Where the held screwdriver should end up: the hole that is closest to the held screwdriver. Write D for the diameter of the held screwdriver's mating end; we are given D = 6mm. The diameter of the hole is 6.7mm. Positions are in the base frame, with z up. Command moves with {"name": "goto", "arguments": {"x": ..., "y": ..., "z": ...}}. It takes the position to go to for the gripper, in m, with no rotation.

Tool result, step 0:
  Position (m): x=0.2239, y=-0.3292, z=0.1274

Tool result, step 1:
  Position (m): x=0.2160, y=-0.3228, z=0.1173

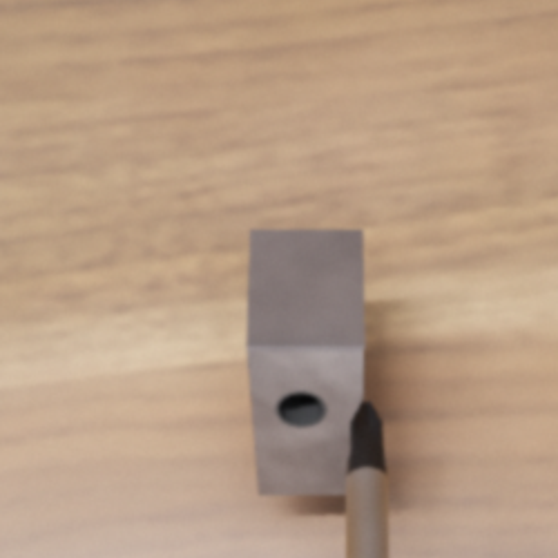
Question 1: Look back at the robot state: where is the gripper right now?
x=0.2160, y=-0.3228, z=0.1173
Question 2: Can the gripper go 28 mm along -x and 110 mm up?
{"name": "goto", "arguments": {"x": 0.1880, "y": -0.3228, "z": 0.2273}}
